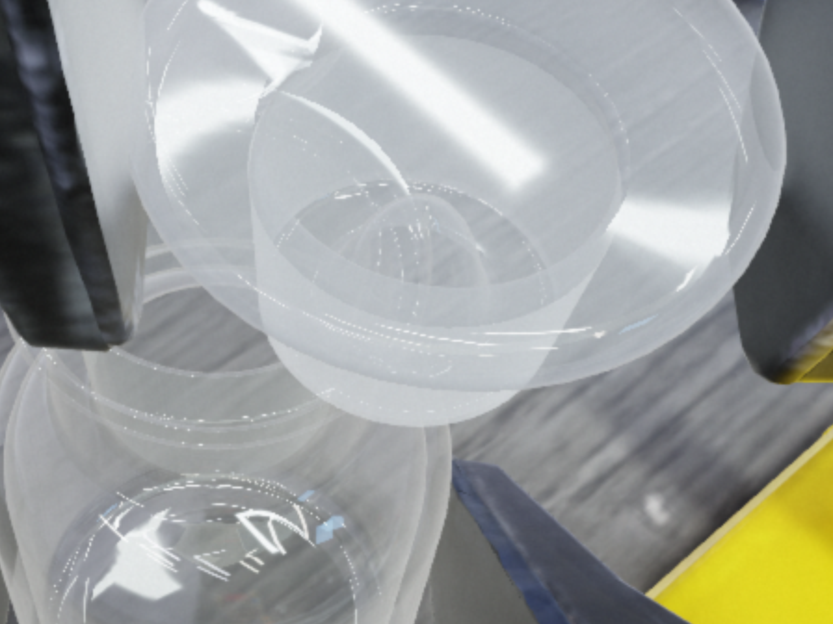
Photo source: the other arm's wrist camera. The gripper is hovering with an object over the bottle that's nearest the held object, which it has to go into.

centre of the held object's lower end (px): x=406, y=296
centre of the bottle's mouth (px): x=213, y=236
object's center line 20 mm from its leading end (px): x=448, y=106
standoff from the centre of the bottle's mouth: 2 mm
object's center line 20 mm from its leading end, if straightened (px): x=444, y=101
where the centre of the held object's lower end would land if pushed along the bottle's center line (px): x=404, y=310
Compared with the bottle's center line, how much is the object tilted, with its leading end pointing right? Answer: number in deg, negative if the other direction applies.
-1
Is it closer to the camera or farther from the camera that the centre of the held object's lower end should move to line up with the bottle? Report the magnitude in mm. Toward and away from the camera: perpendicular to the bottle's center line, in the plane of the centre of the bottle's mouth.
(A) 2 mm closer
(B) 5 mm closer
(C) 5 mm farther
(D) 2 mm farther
C
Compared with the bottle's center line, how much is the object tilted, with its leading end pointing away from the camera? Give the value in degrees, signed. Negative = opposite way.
+1
